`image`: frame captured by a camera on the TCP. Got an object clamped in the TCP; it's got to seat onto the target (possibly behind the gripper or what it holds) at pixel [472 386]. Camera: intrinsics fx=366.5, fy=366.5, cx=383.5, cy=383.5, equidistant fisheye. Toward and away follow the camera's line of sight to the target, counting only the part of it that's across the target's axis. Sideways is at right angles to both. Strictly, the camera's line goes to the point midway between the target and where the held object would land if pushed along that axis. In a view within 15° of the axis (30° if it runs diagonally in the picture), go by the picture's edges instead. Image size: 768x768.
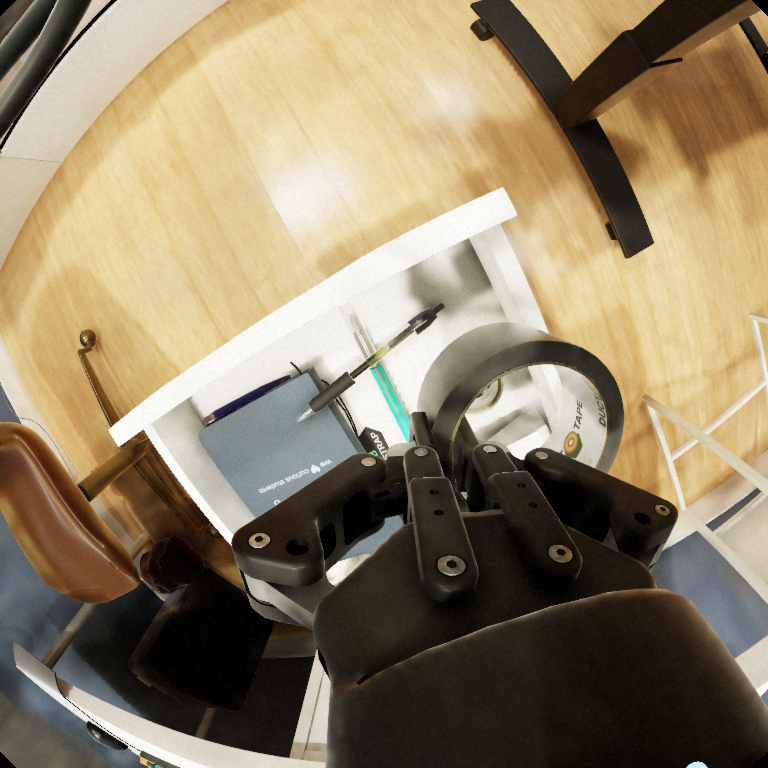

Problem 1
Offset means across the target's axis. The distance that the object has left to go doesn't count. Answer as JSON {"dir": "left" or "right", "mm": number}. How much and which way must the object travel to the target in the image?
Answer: {"dir": "left", "mm": 11.9}
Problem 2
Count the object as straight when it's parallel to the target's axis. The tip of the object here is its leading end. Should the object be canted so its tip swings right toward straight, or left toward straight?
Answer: Right
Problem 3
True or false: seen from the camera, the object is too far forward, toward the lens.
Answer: True
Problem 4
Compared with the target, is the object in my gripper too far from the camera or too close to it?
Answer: It's too close to the camera.
